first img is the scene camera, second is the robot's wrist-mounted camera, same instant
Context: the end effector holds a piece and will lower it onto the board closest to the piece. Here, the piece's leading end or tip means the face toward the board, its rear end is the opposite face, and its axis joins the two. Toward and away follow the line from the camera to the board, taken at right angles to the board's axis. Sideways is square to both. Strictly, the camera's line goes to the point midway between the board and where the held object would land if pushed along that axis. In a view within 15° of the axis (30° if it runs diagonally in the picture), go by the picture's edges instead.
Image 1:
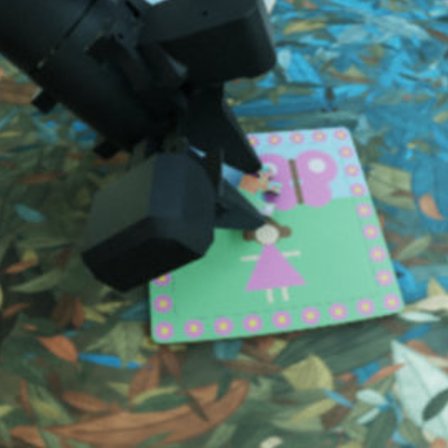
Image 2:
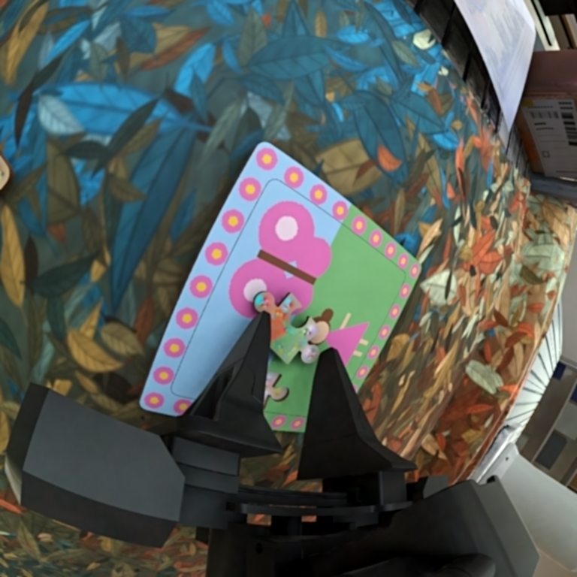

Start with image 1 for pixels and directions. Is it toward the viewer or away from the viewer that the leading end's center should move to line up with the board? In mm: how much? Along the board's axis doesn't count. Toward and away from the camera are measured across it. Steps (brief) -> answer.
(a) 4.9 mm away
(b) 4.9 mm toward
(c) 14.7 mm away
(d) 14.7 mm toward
Image 1: leading end at [256, 197], board at [264, 221]
Image 2: leading end at [287, 328], board at [307, 328]
Let g be the gap along the axis, d the offset away from image 1's camera, and s the offset to the right in image 1
s ≈ -6.3 mm
In image 1 it looks 14.8 mm out along the axis: 0.51 g + 0.86 d + 0.02 s = 14.8
In image 2 it looks -8.2 mm out along the axis: 0.65 g - 0.76 d - 0.02 s = -8.2
Solving: g = 4.4 mm, d = 14.7 mm
=> d
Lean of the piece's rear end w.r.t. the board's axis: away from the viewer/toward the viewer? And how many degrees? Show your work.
If it were straight, the piece would be seen about 33° from end-on
It's seen about 40° from end-on
Its rear end leans 40 - 33 = 7° away from the viewer, so its leading end points toward the viewer
=> Away, 7 degrees
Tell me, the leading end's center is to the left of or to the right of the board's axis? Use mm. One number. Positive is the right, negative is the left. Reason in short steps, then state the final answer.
Leading end at [256, 197], board at [264, 221]
Gap along the axis ≈ 4.5 mm
Pushed straight on, it lands at [256, 201]
Its miss has a component of 9.9 px to the left
Scale that way ≈ 1.56 px/mm
Offset = 9.9 / 1.56 = 6.3 mm
=> -6.3
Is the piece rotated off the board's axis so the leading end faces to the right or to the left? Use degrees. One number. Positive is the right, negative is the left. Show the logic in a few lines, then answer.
Leading end at [256, 197]
10 mm back along its center line: [257, 187]
If it were straight, that would be at [257, 188]
The difference has a component of 0.3 px to the right
At about 1.59 px/mm, that's 0.3 / 1.59 = 0.2 mm
Its rear end leans asin(0.2 / 10) = 1° that way, so its leading end points to the left
=> -1
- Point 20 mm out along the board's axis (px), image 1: [266, 204]
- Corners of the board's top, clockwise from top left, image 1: [148, 140], [347, 126], [406, 311], [151, 344]
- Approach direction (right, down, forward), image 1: [-0.08, 0.68, 0.73]
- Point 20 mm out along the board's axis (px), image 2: [327, 343]
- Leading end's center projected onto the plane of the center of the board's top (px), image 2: [283, 325]
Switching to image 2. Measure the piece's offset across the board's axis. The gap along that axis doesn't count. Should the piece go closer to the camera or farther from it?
Farther
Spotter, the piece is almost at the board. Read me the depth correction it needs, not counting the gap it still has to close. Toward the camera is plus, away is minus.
-14.3 mm
